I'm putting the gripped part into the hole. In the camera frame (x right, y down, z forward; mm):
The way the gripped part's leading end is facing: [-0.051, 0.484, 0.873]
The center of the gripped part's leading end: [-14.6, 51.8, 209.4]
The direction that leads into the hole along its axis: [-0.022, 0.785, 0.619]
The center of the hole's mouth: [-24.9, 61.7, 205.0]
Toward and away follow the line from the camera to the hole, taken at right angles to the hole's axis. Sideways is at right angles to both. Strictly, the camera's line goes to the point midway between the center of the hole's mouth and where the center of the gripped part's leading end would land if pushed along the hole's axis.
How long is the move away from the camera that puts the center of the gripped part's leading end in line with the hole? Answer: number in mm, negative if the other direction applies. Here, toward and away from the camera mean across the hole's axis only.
-8.2
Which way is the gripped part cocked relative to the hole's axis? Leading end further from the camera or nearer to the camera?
Further
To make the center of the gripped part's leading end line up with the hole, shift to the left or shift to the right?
Left
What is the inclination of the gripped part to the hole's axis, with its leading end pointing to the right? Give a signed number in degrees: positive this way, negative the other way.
1
